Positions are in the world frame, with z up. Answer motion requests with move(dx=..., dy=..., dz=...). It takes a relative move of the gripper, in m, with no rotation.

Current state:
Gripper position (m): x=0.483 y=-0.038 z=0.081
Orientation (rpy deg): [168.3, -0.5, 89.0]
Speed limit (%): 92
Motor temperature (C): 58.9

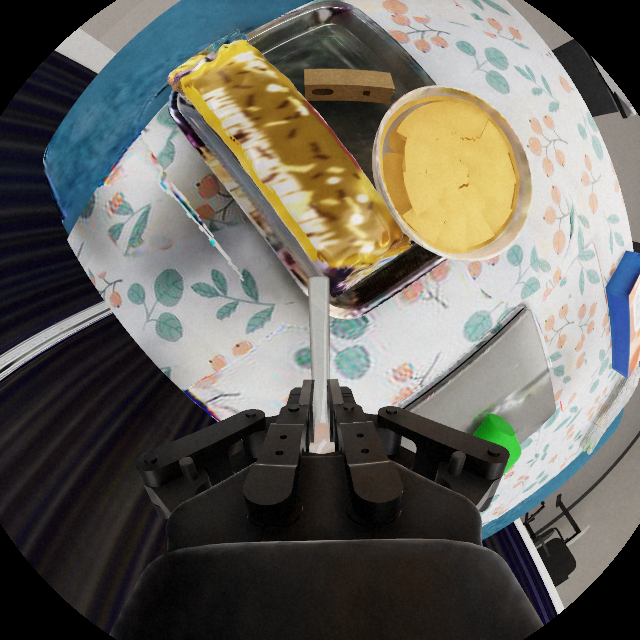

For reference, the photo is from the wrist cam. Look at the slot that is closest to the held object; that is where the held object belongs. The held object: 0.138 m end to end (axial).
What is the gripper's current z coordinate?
0.081
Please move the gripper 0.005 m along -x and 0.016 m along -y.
move(dx=-0.005, dy=-0.016, dz=0.000)
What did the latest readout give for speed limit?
92%
